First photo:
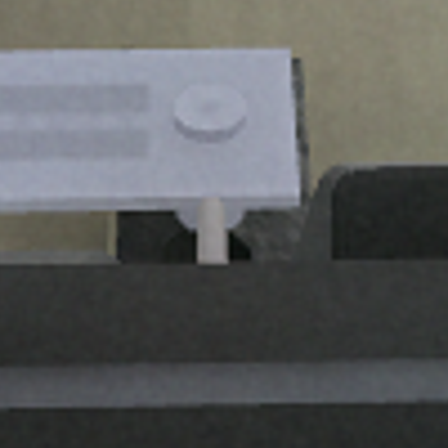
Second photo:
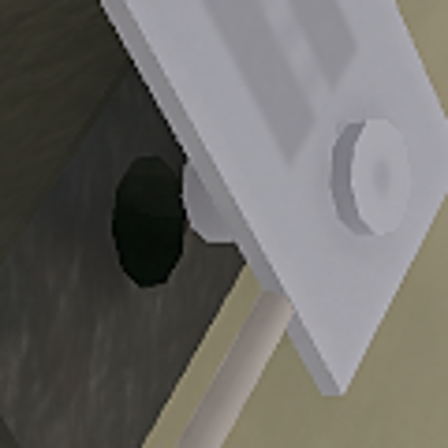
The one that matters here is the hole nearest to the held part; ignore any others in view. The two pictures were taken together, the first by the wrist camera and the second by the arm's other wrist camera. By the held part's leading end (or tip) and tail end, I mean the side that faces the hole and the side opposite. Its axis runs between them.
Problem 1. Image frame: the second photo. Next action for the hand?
Tilt the held part's tail end 4 deg toward the bottom of the picture and 3 deg to the far side, pivoting on its leading end. Move the held part 1.8 mm toward the bottom of the picture and 2.1 mm to the near side. Then guide it straight in.
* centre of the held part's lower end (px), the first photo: [210, 210]
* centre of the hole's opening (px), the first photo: [207, 257]
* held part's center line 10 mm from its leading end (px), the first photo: [209, 123]
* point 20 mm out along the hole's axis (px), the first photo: [226, 81]
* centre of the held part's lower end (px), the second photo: [212, 191]
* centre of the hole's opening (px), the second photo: [150, 222]
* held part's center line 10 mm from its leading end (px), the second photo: [352, 179]
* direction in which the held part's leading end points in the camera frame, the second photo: [-0.76, -0.06, 0.64]
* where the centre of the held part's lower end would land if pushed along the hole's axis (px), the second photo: [169, 192]
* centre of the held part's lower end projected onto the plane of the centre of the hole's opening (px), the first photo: [207, 236]
